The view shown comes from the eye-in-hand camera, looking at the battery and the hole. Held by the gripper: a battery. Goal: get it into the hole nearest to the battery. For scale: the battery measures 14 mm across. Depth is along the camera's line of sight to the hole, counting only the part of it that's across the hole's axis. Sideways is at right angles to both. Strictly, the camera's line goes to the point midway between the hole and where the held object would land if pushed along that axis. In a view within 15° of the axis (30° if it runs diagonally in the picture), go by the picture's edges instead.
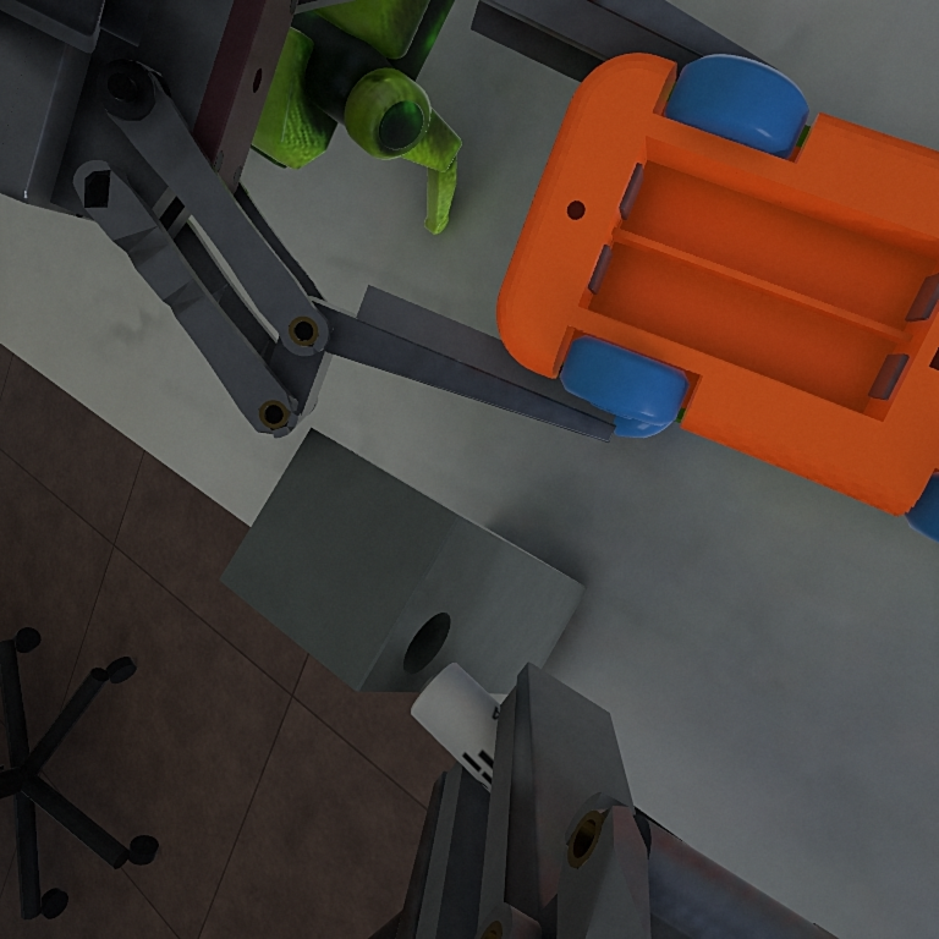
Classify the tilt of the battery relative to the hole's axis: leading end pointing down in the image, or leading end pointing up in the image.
Up
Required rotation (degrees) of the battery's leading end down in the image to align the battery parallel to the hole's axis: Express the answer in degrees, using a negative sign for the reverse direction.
7
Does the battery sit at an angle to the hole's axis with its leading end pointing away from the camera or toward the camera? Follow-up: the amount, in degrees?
Toward, 14 degrees
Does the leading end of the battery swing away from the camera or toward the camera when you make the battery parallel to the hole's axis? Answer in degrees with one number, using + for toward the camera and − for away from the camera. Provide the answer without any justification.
-14
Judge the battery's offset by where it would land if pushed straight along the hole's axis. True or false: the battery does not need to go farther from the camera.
True
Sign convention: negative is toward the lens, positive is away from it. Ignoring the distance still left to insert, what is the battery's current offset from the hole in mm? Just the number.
4
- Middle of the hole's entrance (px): [427, 643]
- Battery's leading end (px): [428, 682]
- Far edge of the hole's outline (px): [438, 652]
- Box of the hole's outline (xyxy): [403, 612, 450, 674]
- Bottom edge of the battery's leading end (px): [406, 707]
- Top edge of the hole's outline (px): [448, 614]
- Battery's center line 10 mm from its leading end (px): [462, 715]
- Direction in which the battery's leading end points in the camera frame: [-0.74, -0.61, 0.28]
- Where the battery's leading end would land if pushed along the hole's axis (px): [415, 673]
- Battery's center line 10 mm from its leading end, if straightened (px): [464, 709]
